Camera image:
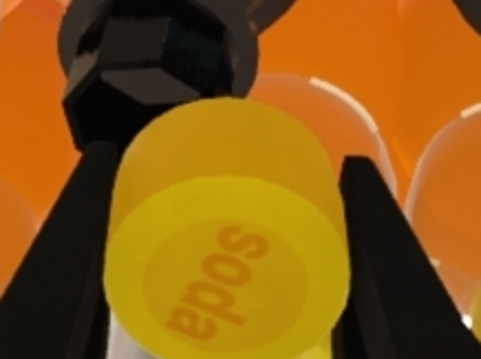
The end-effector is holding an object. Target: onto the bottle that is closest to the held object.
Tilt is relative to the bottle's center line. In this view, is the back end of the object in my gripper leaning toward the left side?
No
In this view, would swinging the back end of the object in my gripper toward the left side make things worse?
No
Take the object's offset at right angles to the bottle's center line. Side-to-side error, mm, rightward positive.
12.2 mm
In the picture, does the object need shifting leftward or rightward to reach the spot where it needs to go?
It needs shifting leftward.
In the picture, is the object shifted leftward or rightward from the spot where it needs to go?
It's shifted rightward.
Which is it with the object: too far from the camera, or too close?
Too close to the camera, 4.1 mm.
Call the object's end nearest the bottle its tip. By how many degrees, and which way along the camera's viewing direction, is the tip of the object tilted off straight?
13° away from the camera
